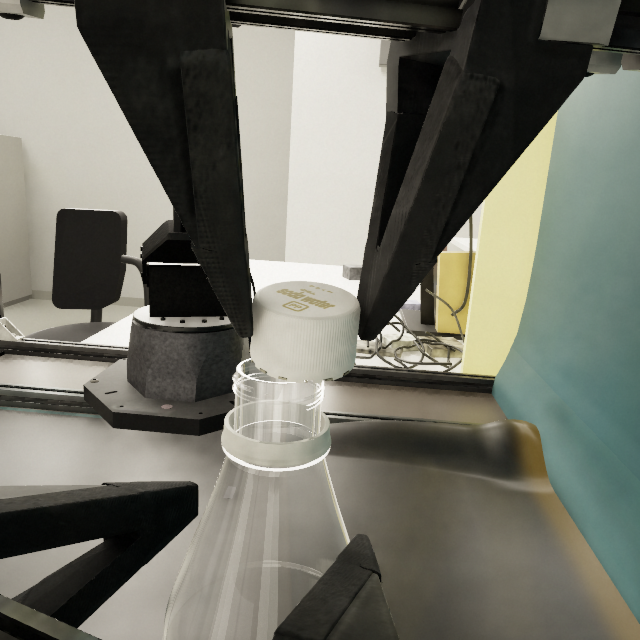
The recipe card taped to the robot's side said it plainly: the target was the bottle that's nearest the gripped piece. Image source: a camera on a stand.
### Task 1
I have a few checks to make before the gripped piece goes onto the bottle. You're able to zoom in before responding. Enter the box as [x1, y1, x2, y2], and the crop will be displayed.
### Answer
[150, 220, 370, 440]
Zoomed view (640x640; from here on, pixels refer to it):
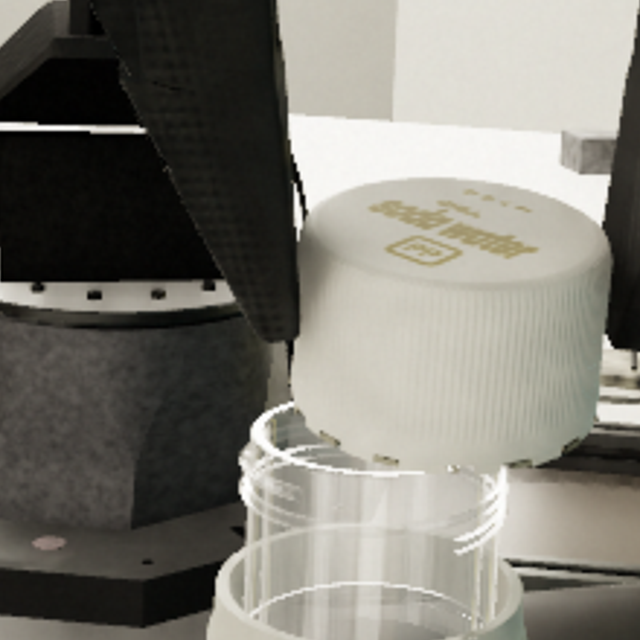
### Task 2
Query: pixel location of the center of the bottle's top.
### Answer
(377, 431)
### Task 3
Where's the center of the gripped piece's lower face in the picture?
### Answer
(444, 398)
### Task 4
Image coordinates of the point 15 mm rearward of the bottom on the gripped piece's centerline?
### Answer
(455, 258)
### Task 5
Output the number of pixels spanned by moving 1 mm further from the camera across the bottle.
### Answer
3.4
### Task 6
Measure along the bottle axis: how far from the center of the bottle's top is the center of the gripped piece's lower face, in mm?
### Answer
3 mm
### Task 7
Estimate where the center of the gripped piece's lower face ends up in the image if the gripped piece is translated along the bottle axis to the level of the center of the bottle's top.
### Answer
(443, 422)
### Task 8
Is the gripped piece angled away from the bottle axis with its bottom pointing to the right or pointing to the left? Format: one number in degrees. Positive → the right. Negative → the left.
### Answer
-1
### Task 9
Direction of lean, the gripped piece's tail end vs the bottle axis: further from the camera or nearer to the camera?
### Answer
nearer
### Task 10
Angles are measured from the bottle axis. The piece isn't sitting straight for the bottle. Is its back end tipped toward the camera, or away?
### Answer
Toward
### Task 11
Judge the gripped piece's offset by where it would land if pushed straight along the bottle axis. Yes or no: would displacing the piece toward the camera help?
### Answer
Yes
